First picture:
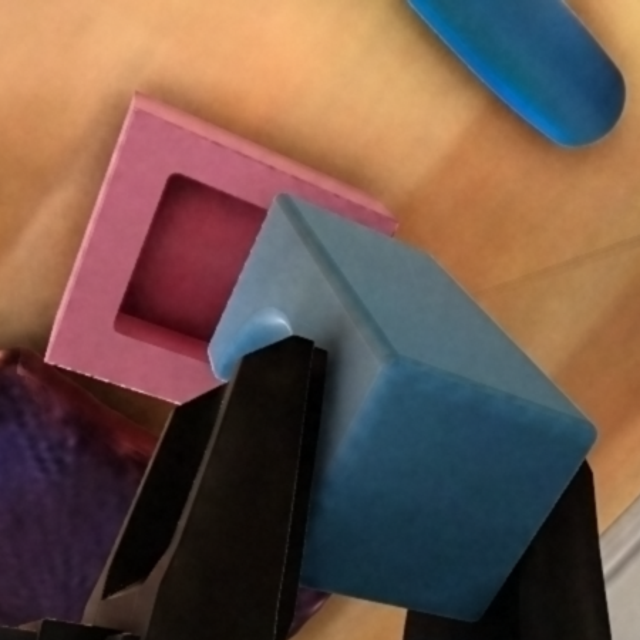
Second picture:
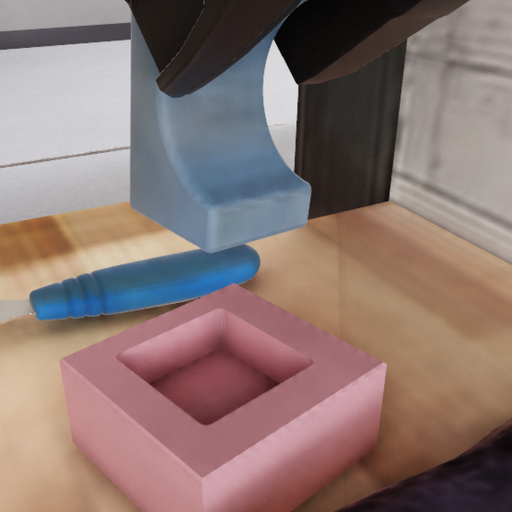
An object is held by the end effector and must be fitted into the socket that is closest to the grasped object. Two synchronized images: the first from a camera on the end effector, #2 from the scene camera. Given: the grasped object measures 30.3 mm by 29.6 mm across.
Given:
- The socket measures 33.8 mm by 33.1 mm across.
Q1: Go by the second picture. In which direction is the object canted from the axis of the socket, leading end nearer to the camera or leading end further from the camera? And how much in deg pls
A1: 1.1° nearer
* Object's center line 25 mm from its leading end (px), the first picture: (357, 368)
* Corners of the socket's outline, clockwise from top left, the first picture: (170, 169), (331, 236), (265, 383), (110, 330)
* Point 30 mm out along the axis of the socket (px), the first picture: (234, 338)
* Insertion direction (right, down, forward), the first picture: [-0.21, -0.43, 0.88]
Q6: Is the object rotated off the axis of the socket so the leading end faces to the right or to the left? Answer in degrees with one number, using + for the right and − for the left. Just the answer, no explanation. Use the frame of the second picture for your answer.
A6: -5.2
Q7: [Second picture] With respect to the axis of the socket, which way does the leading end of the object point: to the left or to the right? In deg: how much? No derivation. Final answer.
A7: 5.2° left
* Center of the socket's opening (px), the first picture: (221, 283)
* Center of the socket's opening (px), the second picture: (213, 359)
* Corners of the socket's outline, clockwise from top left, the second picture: (112, 356), (220, 306), (316, 362), (205, 427)
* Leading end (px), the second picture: (217, 218)
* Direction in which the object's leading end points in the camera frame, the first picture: [-0.27, -0.49, 0.83]
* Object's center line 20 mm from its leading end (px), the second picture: (224, 132)
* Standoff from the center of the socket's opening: 2.86 cm
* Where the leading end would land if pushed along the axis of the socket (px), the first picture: (293, 254)
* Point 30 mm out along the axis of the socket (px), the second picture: (210, 241)
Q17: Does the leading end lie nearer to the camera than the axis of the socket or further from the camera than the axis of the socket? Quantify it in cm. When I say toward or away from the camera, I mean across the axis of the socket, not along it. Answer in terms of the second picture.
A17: 1.53 cm further
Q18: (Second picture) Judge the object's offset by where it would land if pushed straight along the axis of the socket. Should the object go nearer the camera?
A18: Yes
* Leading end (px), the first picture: (318, 301)
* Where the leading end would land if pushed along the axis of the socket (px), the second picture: (220, 323)
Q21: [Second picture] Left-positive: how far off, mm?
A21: -1.7 mm
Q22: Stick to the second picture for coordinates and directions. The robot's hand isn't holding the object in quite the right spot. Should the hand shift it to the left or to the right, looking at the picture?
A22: It should shift it to the left.
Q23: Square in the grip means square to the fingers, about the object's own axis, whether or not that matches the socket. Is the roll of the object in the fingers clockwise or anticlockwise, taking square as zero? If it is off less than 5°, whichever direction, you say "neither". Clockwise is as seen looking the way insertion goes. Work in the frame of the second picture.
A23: neither
